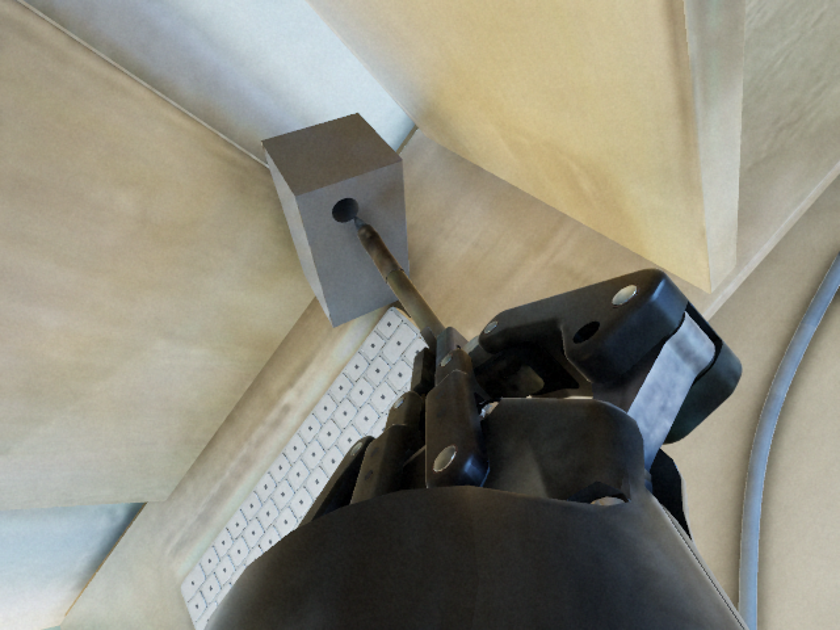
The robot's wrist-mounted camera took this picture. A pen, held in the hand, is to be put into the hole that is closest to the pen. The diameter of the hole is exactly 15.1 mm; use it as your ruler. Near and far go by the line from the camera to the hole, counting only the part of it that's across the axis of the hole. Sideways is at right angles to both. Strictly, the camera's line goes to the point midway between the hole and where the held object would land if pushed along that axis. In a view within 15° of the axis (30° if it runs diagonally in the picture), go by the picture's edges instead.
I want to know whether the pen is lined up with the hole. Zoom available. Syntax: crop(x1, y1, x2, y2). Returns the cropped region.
crop(250, 140, 390, 280)
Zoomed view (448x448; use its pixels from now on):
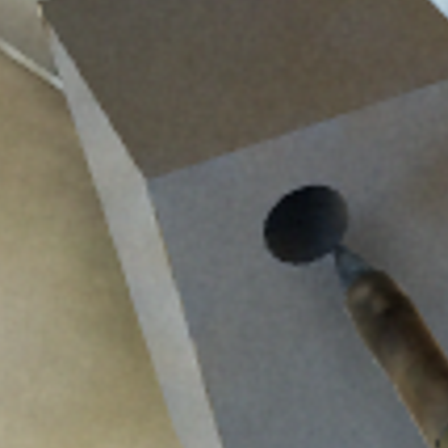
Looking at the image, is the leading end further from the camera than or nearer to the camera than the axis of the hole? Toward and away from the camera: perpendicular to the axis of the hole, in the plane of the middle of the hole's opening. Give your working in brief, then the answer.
Leading end at (338, 248), hole at (307, 225)
Gap along the axis ≈ 1.0 mm
Pushed straight in, it lands at (336, 245)
Its miss has a component of 33.1 px further from the camera
Scale that way ≈ 4.67 px/mm
Offset = 33.1 / 4.67 = 7.1 mm
Answer: further
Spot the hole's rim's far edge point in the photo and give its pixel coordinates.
(328, 254)
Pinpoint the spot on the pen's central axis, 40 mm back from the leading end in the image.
(440, 396)
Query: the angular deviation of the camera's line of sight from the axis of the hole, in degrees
41°
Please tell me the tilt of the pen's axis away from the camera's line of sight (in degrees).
42°
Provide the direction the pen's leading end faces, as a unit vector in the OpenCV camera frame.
[-0.47, -0.68, 0.56]
